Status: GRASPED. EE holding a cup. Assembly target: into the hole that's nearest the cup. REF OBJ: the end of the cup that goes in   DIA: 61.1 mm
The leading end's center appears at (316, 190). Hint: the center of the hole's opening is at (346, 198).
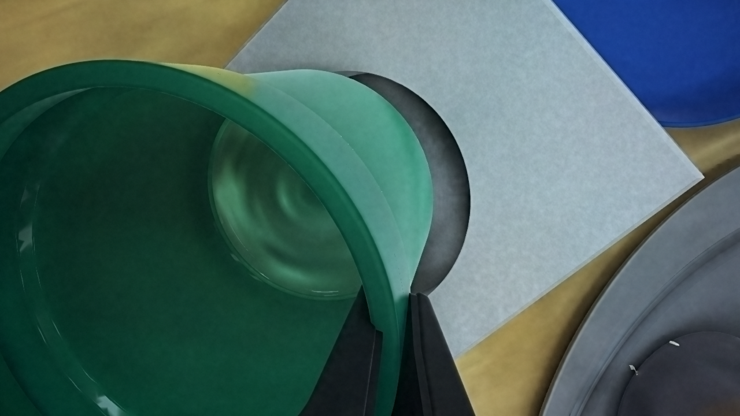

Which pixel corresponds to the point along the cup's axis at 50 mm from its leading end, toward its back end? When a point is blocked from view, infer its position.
(227, 258)
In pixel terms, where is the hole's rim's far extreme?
(242, 232)
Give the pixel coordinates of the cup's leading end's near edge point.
(423, 153)
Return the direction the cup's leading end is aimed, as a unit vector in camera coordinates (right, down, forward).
[0.26, -0.27, 0.93]
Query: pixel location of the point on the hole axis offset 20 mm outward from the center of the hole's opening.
(313, 210)
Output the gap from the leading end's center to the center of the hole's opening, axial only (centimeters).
0.52 cm
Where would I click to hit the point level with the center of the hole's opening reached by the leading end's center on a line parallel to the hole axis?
(325, 188)
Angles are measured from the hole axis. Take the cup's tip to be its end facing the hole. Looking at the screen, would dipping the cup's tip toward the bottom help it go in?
Yes
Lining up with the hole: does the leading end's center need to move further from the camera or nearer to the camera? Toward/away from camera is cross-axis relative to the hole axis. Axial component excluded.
Nearer
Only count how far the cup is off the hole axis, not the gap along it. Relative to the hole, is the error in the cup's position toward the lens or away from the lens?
Away from the lens
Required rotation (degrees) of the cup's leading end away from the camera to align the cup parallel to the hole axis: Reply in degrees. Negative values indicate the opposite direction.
-2.0
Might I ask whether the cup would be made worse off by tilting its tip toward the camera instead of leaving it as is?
No
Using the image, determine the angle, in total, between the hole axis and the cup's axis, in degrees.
8.3°
